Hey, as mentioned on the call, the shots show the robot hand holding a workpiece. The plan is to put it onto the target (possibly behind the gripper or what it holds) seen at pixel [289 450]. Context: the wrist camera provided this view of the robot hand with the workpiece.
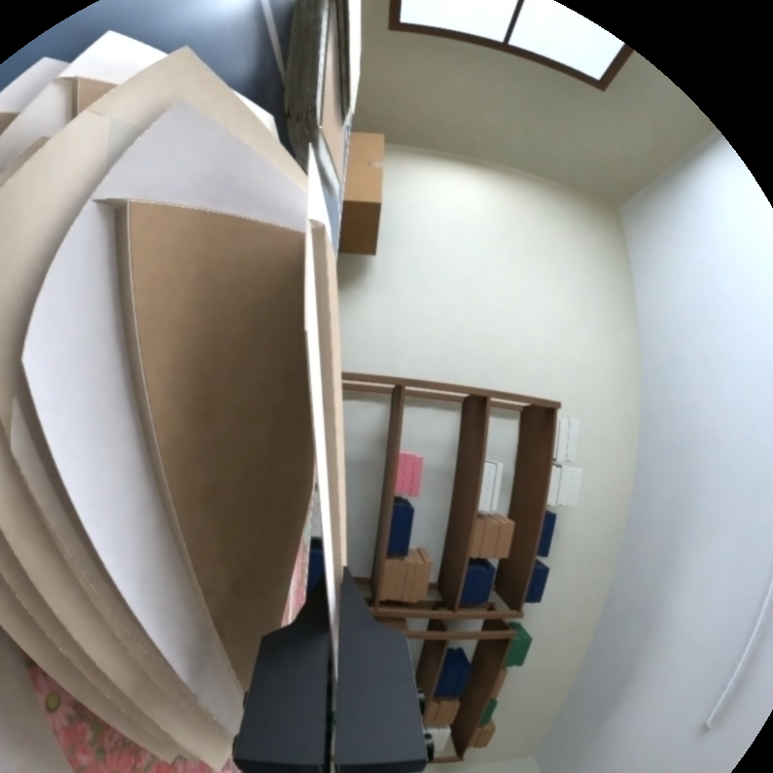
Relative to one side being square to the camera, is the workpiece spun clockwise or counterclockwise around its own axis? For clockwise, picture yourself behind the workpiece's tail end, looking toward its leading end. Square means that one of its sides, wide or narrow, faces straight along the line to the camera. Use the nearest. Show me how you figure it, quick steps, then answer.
Across its leading end, its midline runs from (323, 206) to (342, 593)
Square to the camera, that would run from (329, 247) to (341, 654)
So it's rolled about 30° counterclockwise
Final answer: Counterclockwise

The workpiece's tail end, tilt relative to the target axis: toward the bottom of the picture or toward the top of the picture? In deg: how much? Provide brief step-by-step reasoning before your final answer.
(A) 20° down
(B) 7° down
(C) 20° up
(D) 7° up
Leading end at (336, 451)
10 mm back along its center line: (358, 450)
If it were straight, that would be at (358, 453)
The difference has a component of 2.7 px toward the top of the picture
At about 2.14 px/mm, that's 2.7 / 2.14 = 1.3 mm
Its tail end leans asin(1.3 / 10) = 7° that way, so its leading end points toward the bottom of the picture
Final answer: D

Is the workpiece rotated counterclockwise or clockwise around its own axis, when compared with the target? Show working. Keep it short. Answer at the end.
Across its leading end, its midline runs from (323, 206) to (342, 593)
Matched to the target, that would run from (323, 204) to (342, 587)
So it's rolled about 2° clockwise
Final answer: Clockwise

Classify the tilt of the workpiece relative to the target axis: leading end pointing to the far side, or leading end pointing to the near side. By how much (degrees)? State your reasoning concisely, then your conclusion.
If it were straight, the workpiece would be seen about 88° from end-on
It's seen about 88° from end-on
Its tail end leans 88 - 88 = 0°
Final answer: 0°

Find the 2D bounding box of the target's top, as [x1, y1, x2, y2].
[128, 193, 323, 725]

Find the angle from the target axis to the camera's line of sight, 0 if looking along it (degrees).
80°

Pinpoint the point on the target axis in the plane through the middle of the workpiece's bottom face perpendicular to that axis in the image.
(334, 455)

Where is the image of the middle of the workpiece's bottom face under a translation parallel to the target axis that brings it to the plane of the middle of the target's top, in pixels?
(295, 447)
